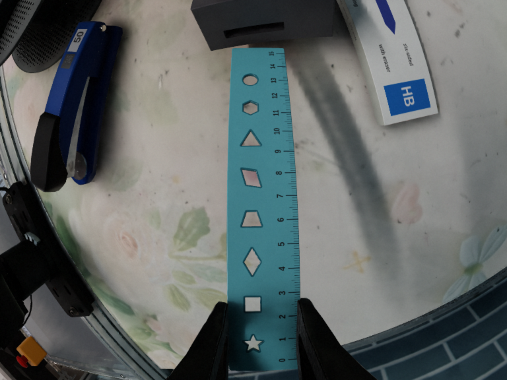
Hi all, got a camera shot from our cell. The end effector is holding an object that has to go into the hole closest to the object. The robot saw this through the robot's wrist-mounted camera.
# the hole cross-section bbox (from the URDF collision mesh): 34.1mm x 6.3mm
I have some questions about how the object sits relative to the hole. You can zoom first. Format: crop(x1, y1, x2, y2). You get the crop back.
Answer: crop(140, 0, 440, 300)
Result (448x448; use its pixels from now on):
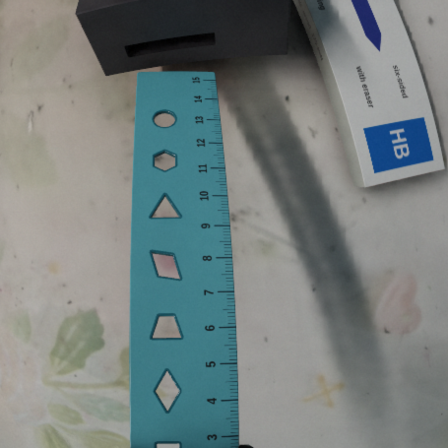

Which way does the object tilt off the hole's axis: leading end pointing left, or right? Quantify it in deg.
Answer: Right, 1°

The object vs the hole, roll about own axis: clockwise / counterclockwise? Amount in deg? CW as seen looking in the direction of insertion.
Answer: Clockwise, 11°

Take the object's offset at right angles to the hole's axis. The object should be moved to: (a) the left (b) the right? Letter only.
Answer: a

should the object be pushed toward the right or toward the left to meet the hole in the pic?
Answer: toward the left

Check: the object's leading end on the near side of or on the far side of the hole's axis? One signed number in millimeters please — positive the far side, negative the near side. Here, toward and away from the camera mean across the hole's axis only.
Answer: 8
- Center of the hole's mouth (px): [170, 44]
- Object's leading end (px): [176, 72]
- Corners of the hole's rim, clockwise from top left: [123, 46], [214, 32], [216, 44], [128, 57]
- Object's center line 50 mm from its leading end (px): [179, 182]
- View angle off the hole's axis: 39°
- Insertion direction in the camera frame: [-0.02, -0.97, 0.24]
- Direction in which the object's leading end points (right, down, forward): [-0.01, -0.97, 0.25]
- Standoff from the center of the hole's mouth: 8 mm
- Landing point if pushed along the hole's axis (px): [175, 59]
